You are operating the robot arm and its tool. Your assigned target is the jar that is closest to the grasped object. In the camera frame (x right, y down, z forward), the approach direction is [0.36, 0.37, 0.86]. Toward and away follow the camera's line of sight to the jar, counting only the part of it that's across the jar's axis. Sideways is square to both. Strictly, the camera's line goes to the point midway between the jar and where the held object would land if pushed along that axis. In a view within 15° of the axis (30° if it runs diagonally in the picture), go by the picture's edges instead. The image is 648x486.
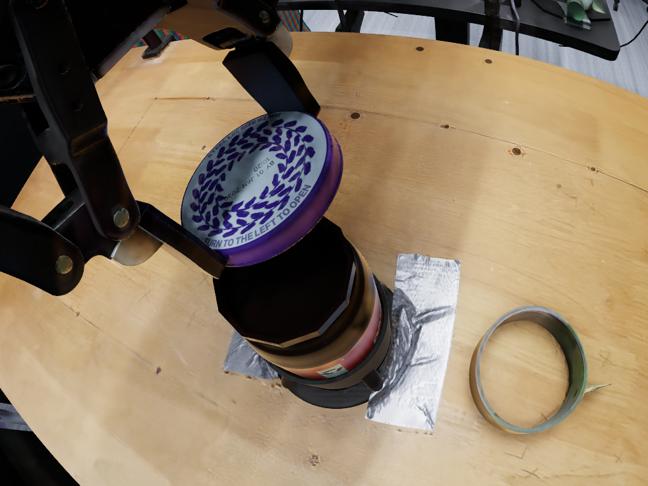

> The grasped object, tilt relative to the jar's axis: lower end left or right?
right
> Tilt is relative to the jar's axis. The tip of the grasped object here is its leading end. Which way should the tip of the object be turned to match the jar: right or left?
Left
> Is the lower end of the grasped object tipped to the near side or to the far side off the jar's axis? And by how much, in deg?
11.2 degrees to the near side
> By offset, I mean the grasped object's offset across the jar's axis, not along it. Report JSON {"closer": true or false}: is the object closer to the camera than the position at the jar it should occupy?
{"closer": false}
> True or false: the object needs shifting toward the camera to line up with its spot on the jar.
True
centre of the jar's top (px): (278, 270)
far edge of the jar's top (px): (245, 221)
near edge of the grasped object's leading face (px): (301, 240)
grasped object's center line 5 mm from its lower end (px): (253, 179)
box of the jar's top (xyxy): [213, 207, 351, 342]
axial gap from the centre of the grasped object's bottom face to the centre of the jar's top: 25.6 mm
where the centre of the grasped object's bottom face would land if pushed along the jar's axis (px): (282, 220)
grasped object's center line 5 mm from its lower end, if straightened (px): (256, 180)
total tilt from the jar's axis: 13.2 degrees
